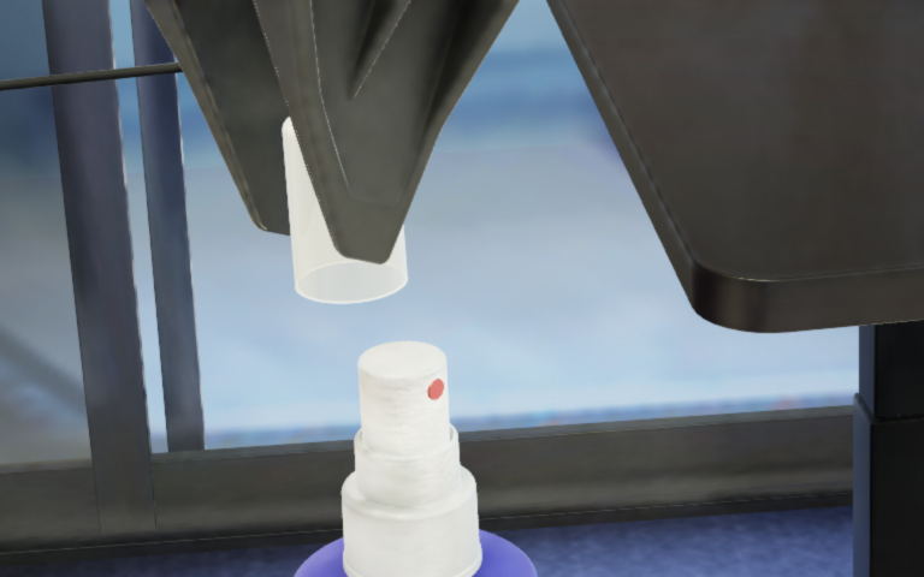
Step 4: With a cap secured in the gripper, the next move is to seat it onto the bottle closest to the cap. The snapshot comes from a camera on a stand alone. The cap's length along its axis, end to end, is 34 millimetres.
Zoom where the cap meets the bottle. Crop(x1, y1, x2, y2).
crop(230, 150, 550, 470)
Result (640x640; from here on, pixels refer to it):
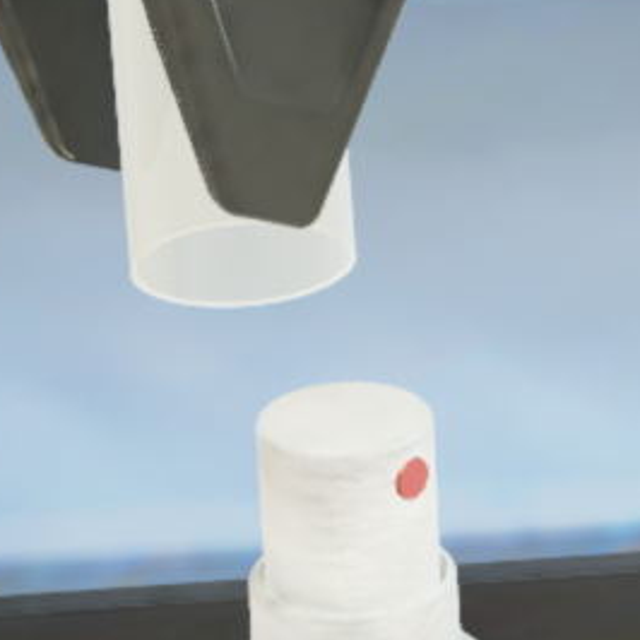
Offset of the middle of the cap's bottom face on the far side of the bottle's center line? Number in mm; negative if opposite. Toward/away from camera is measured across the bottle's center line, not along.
7.2
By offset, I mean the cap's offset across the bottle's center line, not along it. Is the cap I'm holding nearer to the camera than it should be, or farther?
It's farther than it should be.
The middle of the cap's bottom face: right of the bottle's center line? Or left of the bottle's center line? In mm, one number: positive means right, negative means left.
-8.9
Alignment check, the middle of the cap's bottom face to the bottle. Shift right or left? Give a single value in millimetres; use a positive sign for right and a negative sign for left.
8.9
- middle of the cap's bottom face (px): [243, 263]
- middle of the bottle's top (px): [344, 414]
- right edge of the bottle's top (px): [433, 408]
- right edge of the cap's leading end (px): [356, 255]
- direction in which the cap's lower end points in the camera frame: [0.06, 0.92, 0.38]
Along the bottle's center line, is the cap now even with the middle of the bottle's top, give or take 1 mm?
no
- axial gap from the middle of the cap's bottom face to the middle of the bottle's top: 13.6 mm
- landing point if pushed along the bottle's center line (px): [252, 390]
